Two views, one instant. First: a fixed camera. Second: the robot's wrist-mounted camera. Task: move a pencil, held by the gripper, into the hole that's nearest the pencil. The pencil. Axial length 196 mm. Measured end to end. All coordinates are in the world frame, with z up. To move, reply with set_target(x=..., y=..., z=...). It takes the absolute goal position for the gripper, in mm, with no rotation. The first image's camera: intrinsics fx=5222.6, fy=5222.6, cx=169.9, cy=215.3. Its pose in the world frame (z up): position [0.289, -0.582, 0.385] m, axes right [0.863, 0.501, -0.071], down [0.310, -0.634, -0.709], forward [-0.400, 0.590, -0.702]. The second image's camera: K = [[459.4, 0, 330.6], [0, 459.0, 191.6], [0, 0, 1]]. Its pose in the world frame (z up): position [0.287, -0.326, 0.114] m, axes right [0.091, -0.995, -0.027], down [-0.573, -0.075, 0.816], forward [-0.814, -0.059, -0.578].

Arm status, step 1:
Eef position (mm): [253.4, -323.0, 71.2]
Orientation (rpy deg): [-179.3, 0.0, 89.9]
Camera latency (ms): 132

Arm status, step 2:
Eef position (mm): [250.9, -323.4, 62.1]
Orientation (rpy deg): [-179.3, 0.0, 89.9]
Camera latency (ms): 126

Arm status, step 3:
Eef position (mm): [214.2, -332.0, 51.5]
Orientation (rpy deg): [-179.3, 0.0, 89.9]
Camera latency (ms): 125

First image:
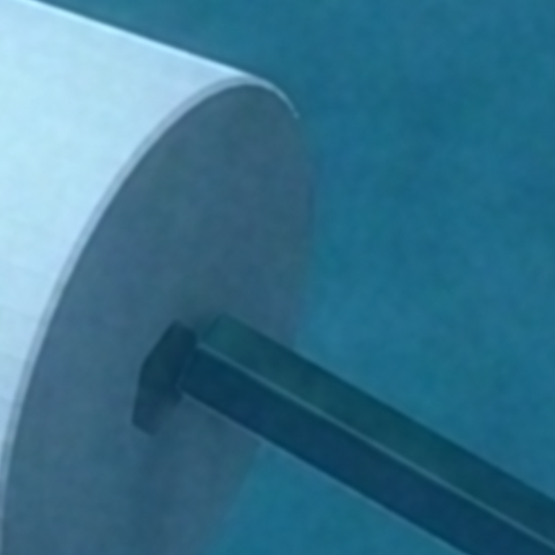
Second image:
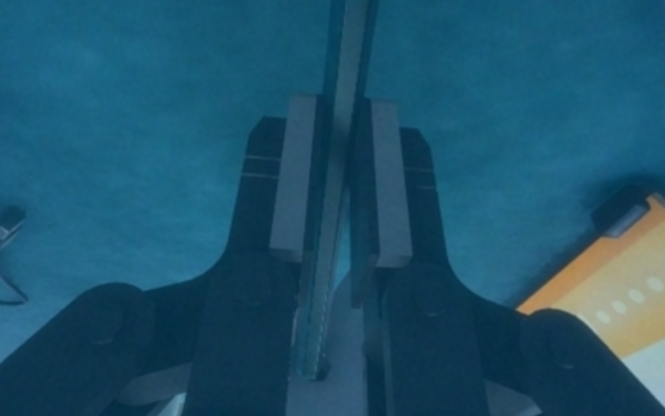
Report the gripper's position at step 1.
[253.4, -323.0, 71.2]
